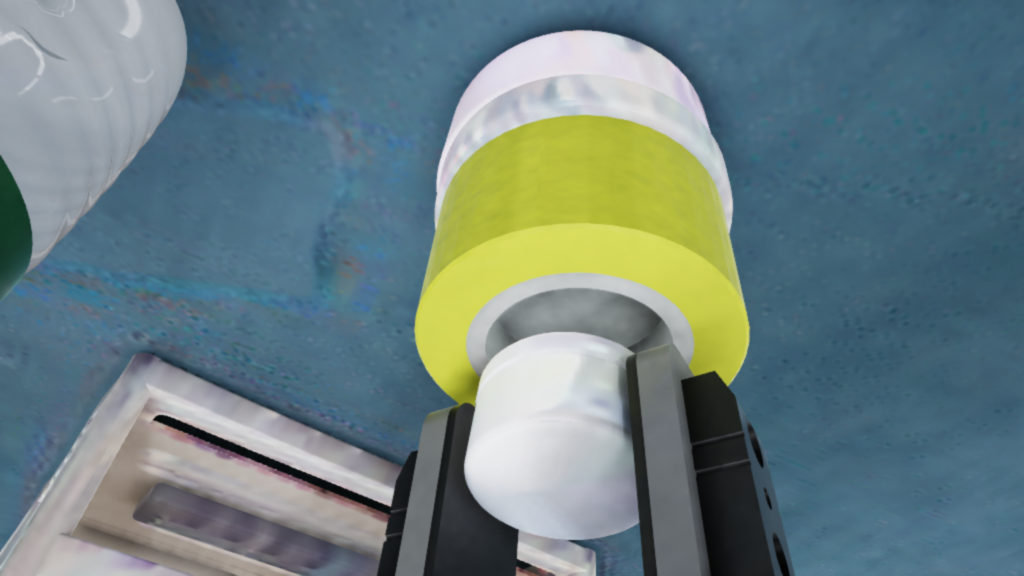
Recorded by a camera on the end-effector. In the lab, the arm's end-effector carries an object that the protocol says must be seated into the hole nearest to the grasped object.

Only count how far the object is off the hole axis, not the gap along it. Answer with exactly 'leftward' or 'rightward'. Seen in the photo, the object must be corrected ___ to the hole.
rightward
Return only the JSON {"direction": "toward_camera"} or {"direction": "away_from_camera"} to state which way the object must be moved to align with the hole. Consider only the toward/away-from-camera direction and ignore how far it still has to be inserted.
{"direction": "toward_camera"}
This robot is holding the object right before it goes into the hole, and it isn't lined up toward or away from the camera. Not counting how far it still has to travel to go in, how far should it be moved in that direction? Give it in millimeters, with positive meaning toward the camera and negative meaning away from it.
+4 mm
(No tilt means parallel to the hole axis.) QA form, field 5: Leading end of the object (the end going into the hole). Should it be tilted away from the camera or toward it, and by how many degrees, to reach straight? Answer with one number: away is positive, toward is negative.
-6°
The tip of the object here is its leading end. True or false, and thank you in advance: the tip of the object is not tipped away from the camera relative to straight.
False
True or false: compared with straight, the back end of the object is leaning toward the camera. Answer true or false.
true
